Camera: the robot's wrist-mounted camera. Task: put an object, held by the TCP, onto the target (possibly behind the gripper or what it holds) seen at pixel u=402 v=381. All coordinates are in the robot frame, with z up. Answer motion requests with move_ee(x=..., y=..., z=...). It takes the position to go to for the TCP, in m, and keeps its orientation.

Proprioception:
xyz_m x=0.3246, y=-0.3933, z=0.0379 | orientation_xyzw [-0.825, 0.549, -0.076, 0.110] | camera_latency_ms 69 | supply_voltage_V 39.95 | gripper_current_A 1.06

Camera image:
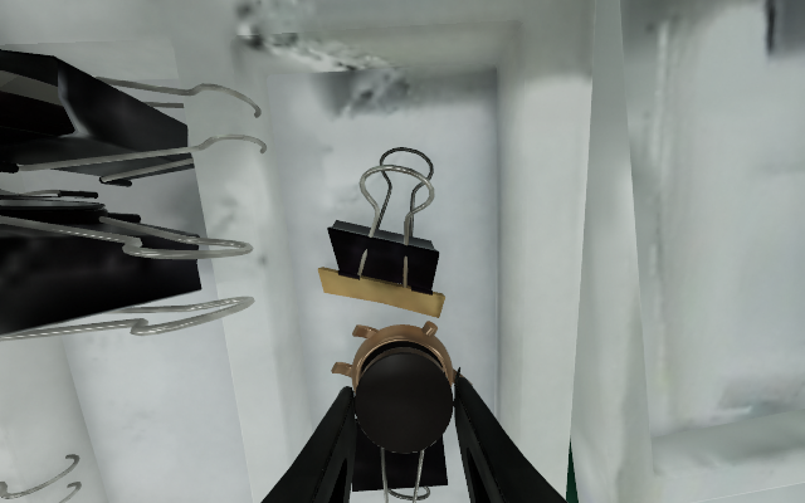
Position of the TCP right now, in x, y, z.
x=0.3246, y=-0.3933, z=0.0379
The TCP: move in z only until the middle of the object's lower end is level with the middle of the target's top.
move_ee(x=0.3246, y=-0.3933, z=0.0314)
